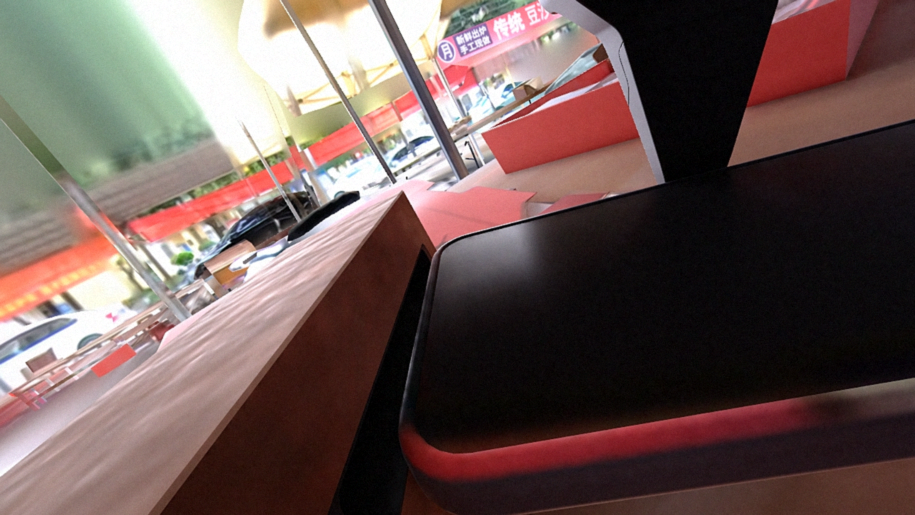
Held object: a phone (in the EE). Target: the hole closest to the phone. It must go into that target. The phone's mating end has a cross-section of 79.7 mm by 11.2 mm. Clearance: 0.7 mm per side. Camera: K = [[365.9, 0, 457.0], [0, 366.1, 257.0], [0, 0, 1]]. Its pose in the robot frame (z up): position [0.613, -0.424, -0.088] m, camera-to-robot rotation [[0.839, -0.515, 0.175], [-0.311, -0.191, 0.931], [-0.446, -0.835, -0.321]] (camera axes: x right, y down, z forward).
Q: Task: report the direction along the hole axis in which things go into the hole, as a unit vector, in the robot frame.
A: [-0.92, 0.39, 0.00]

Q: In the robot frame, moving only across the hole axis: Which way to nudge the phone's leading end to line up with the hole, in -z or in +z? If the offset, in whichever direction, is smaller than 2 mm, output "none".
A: none

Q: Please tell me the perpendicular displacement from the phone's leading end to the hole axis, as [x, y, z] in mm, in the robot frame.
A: [-0.7, -1.7, 0.1]
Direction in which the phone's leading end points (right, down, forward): [-0.96, 0.24, 0.14]
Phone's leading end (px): [424, 329]
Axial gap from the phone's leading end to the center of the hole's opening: 2.7 mm

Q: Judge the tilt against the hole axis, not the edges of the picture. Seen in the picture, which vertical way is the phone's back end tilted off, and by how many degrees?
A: Down, 9°

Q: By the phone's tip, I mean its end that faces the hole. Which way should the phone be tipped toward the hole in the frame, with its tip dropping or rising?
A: dropping
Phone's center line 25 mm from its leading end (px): [534, 304]

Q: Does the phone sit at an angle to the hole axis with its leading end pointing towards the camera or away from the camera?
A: Towards

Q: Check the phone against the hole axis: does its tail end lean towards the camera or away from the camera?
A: Away

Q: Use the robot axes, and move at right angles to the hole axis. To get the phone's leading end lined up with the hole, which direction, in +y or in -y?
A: -y

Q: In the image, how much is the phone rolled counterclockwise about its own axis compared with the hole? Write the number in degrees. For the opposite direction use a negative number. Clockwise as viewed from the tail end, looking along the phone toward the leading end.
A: 2
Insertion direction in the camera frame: [-0.89, 0.40, 0.21]
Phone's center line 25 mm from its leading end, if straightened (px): [528, 286]
